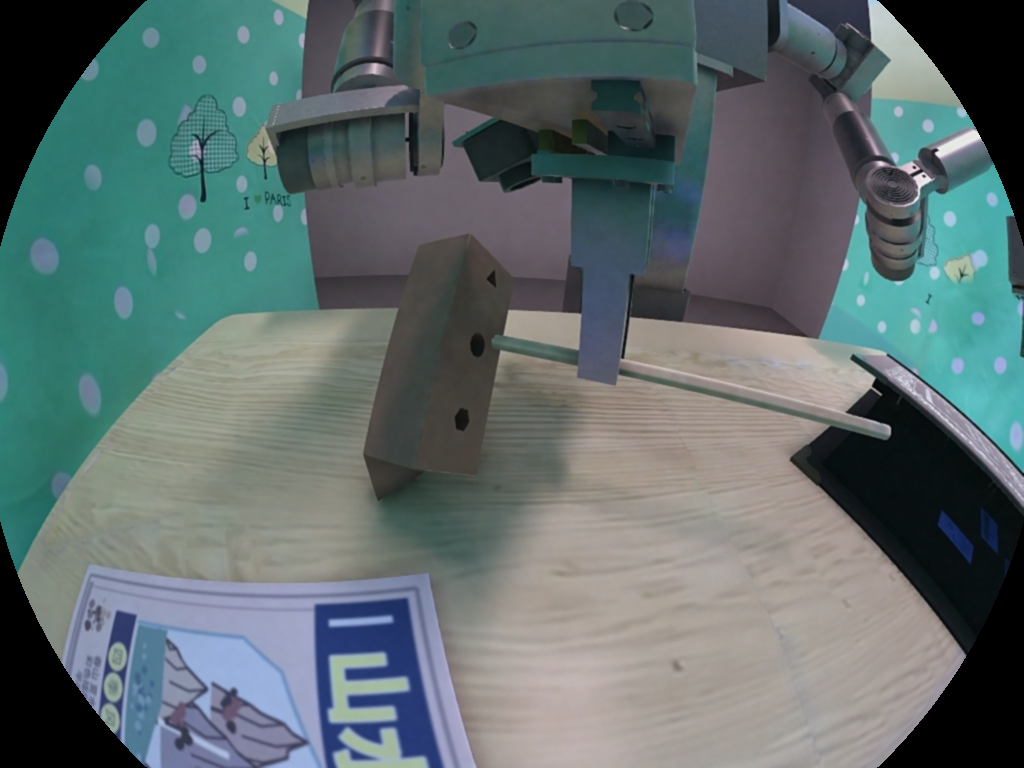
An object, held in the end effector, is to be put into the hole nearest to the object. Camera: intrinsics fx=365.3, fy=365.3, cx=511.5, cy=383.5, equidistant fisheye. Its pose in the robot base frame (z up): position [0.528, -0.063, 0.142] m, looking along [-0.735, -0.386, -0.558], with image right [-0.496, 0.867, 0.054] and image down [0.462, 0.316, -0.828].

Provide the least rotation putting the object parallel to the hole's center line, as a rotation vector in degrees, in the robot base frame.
[12, 1, -3]
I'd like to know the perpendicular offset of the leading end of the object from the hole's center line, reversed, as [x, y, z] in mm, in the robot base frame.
[1.7, 0.3, -0.9]
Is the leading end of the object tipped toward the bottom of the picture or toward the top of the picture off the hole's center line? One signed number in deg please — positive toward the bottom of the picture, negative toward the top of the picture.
-10
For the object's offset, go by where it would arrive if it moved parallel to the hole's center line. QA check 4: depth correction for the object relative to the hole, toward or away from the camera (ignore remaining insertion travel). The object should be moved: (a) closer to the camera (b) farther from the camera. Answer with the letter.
a
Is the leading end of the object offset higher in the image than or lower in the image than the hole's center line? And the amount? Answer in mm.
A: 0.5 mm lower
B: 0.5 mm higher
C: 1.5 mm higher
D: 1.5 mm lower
C
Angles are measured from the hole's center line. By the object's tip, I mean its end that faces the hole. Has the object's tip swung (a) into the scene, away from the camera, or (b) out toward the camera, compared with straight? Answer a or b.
b
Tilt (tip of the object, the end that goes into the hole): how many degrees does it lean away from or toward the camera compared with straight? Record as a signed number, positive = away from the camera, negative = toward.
-8°
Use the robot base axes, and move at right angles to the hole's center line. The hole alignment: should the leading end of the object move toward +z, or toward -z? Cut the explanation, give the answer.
-z
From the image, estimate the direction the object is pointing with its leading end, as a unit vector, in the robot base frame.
[0.10, -0.99, -0.06]
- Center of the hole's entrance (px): (477, 345)
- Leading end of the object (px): (493, 341)
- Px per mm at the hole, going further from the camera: 1.3
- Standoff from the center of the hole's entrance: 7.8 mm
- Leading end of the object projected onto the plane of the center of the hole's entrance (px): (479, 341)
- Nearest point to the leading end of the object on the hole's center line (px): (492, 345)
